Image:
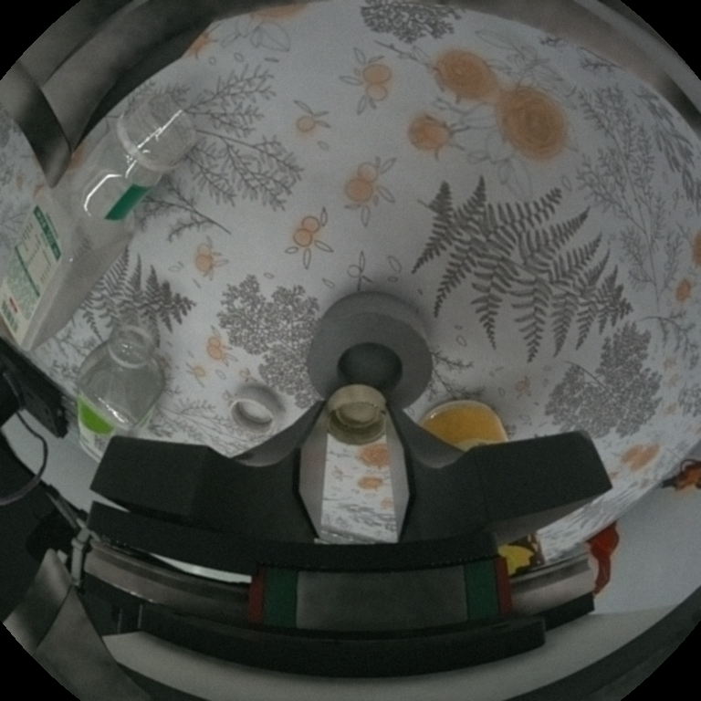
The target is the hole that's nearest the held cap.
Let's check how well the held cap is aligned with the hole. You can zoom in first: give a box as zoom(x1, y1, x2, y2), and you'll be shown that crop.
zoom(260, 310, 460, 510)
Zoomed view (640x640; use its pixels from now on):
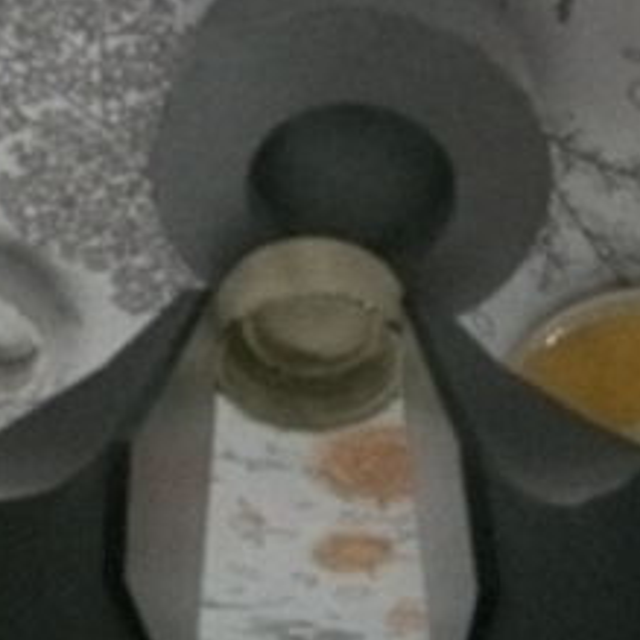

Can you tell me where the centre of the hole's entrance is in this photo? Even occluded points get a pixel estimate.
[350, 195]

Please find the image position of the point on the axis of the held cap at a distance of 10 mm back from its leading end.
[310, 354]

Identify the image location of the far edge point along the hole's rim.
[342, 277]

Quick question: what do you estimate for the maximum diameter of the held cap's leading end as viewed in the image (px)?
188 px

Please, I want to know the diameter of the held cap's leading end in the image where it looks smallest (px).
140 px

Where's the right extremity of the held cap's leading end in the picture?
[405, 314]

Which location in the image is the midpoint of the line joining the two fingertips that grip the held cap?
[308, 282]

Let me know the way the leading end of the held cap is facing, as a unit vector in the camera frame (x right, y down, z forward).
[0.03, -0.51, 0.86]

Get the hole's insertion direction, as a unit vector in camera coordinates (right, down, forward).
[0.08, -0.51, 0.86]

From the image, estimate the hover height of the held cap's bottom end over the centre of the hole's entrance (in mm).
5.5 mm

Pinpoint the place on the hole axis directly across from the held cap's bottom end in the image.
[349, 216]

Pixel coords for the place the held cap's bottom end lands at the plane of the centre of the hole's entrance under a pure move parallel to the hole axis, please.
[313, 289]

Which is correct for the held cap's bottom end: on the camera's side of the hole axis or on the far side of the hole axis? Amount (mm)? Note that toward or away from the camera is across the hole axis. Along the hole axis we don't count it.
far side, 19.4 mm

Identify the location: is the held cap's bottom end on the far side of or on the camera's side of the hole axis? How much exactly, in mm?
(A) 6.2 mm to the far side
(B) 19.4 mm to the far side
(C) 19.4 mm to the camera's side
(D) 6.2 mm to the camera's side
B

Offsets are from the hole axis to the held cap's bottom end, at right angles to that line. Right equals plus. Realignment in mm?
4.6 mm

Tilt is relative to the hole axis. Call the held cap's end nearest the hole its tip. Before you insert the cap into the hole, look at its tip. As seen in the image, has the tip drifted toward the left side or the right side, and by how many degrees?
The left side, 3 degrees

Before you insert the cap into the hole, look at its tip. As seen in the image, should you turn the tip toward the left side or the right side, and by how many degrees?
The right side, 3 degrees

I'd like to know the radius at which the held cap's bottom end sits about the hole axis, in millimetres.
19.9 mm
